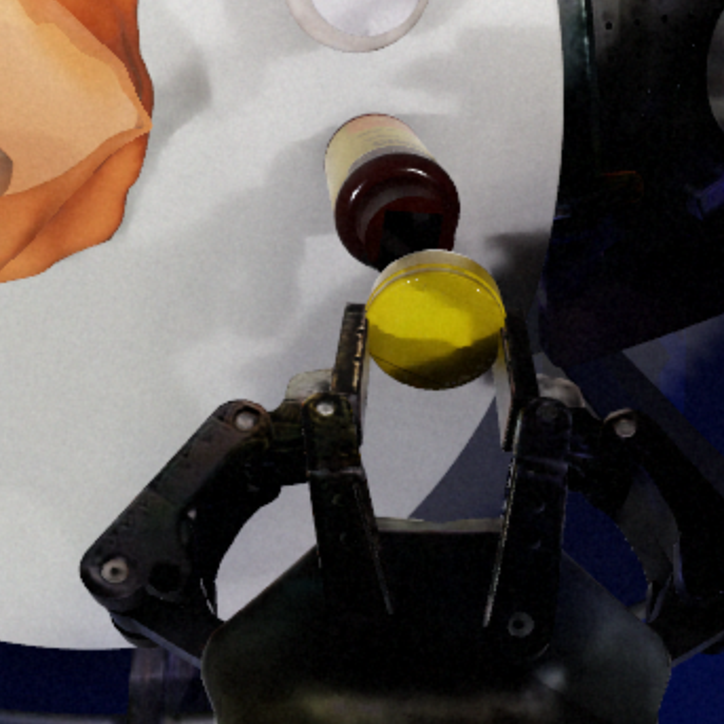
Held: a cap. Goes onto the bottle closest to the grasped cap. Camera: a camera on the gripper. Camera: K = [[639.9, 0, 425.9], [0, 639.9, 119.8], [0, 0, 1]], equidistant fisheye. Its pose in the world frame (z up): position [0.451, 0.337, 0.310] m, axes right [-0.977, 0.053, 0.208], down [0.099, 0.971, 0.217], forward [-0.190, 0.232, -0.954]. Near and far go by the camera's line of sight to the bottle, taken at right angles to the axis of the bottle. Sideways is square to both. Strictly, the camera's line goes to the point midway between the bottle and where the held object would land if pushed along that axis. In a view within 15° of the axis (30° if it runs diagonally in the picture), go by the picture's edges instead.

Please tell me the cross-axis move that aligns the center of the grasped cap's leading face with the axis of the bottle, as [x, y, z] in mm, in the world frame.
[-0.5, -5.5, 0.0]
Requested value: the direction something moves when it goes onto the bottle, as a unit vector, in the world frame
[0.00, 0.00, -1.00]
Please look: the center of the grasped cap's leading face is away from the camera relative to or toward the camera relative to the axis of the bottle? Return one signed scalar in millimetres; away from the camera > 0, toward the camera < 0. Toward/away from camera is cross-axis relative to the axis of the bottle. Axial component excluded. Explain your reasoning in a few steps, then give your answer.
Leading end at (435, 309), bottle at (410, 239)
Gap along the axis ≈ 41.3 mm
Pushed straight on, it lands at (409, 253)
Its miss has a component of 12.6 px away from the camera
Scale that way ≈ 2.52 px/mm
Offset = 12.6 / 2.52 = 5.0 mm
So: 5.0
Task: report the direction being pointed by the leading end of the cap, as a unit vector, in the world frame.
[-0.24, 0.01, -0.97]
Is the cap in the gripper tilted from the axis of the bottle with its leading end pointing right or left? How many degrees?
right, 13°
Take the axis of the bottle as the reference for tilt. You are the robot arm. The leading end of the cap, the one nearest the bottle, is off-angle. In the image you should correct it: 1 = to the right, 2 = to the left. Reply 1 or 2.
2
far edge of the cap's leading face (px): (458, 360)
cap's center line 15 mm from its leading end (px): (434, 336)
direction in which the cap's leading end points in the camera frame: [0.03, -0.23, 0.97]
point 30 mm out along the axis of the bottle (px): (428, 277)
